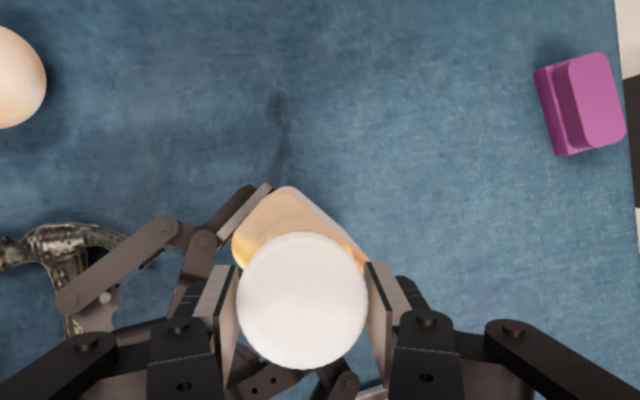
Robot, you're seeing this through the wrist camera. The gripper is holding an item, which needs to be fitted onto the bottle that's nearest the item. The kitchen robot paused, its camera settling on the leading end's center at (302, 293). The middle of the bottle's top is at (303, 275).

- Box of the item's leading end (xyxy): [240, 231, 362, 354]
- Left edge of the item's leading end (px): (240, 293)
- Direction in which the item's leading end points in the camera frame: [-0.04, -0.02, 1.00]
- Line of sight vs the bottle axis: 11°
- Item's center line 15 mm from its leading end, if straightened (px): (302, 304)
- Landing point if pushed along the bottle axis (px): (301, 280)
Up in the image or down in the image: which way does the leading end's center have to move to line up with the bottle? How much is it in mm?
Up, 2.0 mm
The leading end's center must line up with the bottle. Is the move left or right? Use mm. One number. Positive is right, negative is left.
0.6
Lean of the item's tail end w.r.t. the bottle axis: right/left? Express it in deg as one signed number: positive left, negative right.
0
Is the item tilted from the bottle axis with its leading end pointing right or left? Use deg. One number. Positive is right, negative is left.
0
